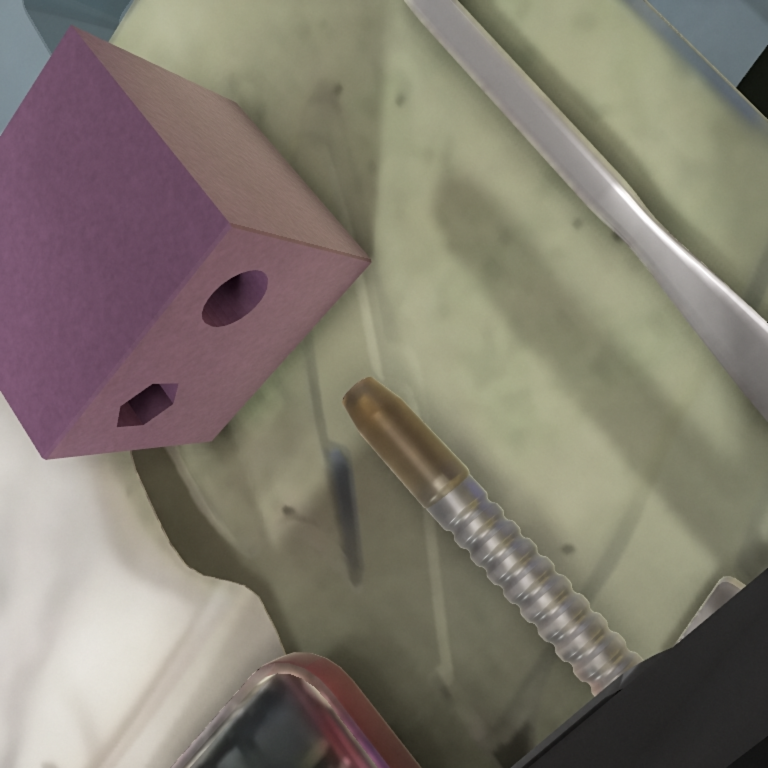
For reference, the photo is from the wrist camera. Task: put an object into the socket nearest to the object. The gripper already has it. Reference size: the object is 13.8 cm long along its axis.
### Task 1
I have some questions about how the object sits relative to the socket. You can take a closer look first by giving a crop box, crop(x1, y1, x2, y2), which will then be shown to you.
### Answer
crop(120, 170, 550, 600)
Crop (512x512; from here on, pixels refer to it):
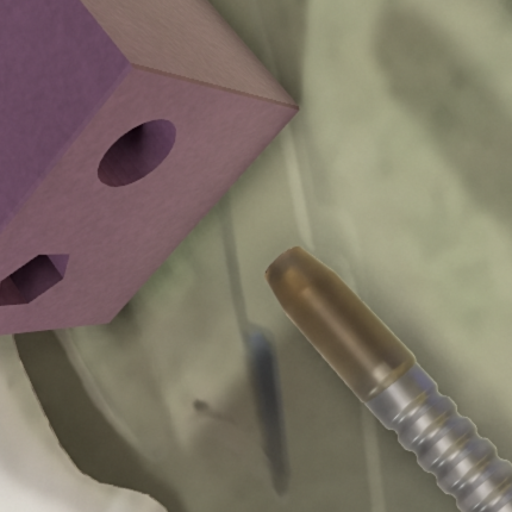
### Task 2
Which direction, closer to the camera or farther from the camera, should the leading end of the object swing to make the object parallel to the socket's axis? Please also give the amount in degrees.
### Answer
farther, 1 degree
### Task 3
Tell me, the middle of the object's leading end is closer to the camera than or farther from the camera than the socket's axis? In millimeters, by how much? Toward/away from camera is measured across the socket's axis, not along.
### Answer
farther, 2.0 mm
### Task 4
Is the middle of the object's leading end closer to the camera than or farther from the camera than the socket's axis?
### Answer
farther
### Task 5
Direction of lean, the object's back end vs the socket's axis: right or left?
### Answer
right
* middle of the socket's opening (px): (138, 154)
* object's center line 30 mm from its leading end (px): (450, 447)
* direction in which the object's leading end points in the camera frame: [-0.65, -0.71, 0.27]
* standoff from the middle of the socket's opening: 22.3 mm
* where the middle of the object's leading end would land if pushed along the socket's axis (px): (178, 132)
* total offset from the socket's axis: 6.1 mm
